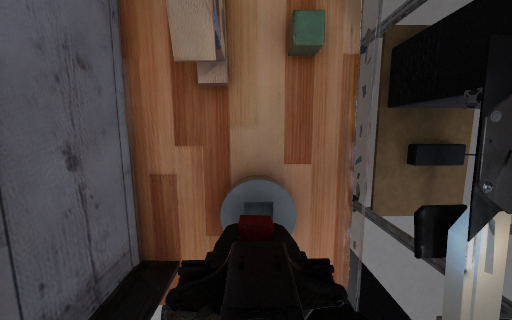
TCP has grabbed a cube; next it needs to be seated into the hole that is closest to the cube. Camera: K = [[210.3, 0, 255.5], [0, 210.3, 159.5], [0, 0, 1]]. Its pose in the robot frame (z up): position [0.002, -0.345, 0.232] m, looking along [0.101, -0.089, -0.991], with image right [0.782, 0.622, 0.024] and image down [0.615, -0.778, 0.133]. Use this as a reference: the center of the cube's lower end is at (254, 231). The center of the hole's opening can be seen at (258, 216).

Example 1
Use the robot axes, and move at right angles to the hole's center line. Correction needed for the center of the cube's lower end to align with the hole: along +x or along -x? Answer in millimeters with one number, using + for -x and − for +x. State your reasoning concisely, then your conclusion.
Move right ≈ 4.3 mm, along [0.74, 0.67, 0.00]
Move farther from the camera ≈ -1.7 mm, along [0.67, -0.74, 0.00]
x: 4.3 × 0.74 + -1.7 × 0.67 = 2.0 mm
Final answer: -2.0

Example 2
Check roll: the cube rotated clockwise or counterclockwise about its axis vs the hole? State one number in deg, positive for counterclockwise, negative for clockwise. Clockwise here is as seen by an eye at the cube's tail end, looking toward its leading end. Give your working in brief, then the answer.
Across its leading end, its midline runs from (239, 230) to (270, 231)
Matched to the hole, that would run from (239, 231) to (270, 231)
So it's rolled about 2° clockwise
Final answer: -2

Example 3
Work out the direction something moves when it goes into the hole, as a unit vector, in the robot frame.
[0.00, 0.00, -1.00]

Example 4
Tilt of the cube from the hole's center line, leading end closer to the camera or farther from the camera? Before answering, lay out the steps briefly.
If it were straight, the cube would be seen about 26° from end-on
It's seen about 19° from end-on
Its tail end leans 26 - 19 = 7° closer to the camera, so its leading end points farther from the camera
Final answer: farther

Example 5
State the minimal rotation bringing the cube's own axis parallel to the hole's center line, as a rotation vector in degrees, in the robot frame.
[6, 5, 0]

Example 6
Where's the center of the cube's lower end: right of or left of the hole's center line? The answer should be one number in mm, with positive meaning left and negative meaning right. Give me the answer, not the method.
4.3

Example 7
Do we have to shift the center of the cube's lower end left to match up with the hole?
no

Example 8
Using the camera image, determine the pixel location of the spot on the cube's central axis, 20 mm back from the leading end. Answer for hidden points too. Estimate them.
(255, 239)

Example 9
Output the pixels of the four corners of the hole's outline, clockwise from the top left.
(243, 202), (273, 201), (272, 231), (243, 231)

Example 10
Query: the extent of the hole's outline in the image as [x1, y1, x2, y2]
[243, 201, 273, 231]

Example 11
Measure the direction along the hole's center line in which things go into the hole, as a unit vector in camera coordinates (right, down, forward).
[-0.02, -0.13, 0.99]

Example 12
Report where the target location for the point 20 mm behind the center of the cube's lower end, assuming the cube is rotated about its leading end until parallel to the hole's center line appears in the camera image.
(255, 242)

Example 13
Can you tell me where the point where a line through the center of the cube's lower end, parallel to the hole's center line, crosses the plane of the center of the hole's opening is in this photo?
(254, 218)
